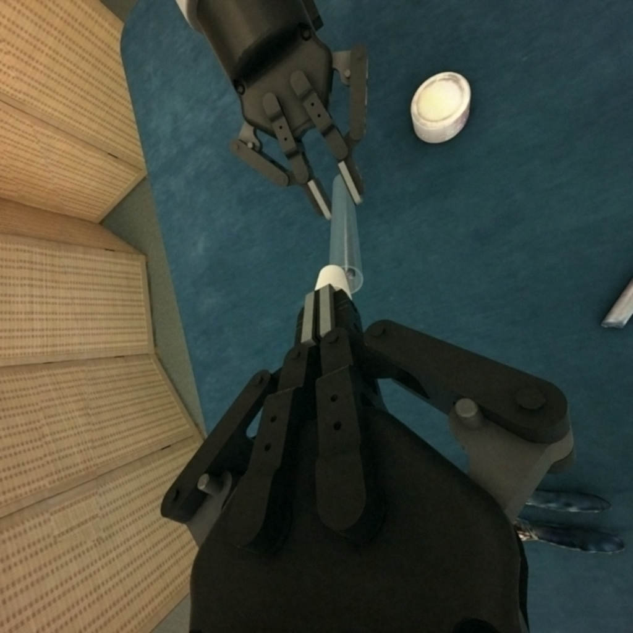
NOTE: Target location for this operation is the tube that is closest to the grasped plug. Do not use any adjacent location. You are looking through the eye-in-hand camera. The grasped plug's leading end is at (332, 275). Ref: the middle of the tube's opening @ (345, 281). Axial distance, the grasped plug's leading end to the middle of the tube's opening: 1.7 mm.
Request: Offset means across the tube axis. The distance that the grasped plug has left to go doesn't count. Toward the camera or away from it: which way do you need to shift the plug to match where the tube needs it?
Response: Away
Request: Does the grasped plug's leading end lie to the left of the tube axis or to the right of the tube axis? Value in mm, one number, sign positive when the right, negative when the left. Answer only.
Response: -8.2
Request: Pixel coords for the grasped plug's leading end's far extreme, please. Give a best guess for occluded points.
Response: (332, 286)
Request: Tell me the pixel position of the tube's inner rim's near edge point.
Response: (346, 267)
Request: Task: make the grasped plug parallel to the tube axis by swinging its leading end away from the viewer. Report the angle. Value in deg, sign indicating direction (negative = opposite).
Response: +0.3
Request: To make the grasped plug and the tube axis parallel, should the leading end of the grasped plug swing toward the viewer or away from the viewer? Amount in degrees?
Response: away, 0.3°
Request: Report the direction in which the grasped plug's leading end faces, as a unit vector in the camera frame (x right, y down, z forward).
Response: [0.04, -0.64, 0.76]
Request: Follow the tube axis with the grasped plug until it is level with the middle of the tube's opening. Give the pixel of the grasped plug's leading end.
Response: (332, 274)
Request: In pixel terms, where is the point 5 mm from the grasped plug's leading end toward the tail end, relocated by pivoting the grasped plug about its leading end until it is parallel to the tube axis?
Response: (332, 280)
